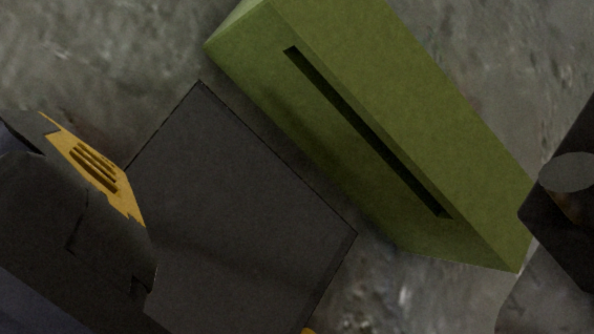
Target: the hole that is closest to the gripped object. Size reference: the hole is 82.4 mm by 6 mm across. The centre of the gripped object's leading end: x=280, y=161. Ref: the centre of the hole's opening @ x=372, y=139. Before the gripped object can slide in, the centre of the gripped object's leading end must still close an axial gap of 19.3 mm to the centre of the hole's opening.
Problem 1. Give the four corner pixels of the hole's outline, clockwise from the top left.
x=282, y=51, x=294, y=45, x=454, y=219, x=437, y=217
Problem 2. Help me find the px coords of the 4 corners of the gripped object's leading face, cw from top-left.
x=193, y=81, x=199, y=78, x=358, y=233, x=348, y=231
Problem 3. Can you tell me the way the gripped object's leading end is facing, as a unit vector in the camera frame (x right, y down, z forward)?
[0.59, -0.75, 0.30]
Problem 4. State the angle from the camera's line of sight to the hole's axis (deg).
58°
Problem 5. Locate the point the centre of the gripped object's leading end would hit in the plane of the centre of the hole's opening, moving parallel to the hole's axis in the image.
x=308, y=120
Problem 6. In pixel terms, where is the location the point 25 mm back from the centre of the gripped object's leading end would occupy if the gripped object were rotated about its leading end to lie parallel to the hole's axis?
x=240, y=220
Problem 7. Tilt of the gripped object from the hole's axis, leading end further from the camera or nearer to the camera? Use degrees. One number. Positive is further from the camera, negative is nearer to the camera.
-1
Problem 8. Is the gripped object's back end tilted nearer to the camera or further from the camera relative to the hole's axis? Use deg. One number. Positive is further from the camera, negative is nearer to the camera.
1
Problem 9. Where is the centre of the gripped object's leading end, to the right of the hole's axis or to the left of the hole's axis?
Left
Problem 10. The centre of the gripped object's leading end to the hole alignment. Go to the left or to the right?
Right
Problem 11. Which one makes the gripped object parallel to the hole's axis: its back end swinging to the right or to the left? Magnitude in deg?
0°
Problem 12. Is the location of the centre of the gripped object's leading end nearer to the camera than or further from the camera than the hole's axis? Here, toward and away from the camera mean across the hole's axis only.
Further
